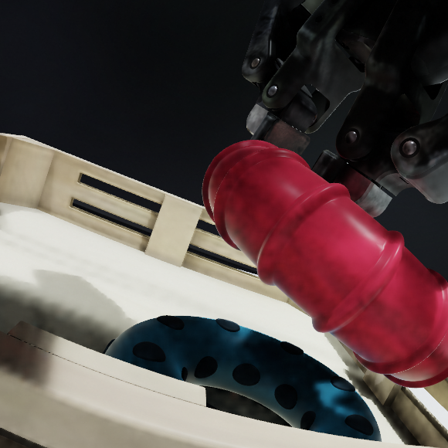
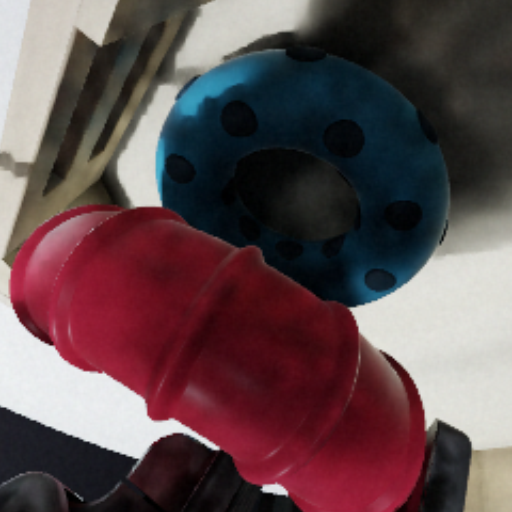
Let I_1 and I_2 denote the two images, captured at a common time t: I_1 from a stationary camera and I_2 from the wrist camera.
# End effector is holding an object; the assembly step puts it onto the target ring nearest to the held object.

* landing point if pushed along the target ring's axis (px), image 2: x=277, y=240
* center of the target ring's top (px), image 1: x=260, y=370
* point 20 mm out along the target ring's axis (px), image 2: x=261, y=278
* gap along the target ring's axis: 27 mm

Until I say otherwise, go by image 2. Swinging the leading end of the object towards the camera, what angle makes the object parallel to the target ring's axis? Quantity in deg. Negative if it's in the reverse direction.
-17
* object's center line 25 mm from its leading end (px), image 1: x=358, y=237
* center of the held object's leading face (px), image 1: x=305, y=298

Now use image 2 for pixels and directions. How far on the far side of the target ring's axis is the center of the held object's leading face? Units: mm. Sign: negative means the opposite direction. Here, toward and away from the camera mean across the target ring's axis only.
5
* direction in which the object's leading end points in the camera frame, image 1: [-0.66, 0.75, 0.02]
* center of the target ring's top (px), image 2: x=281, y=229
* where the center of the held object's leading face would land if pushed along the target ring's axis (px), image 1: x=272, y=370
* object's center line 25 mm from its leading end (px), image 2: x=191, y=408
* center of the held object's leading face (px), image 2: x=249, y=310
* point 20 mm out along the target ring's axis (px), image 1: x=284, y=315

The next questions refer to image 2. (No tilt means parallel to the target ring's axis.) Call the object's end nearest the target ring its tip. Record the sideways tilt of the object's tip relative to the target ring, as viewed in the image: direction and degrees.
Right, 8°

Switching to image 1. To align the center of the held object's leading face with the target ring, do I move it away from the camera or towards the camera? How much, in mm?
towards, 4 mm
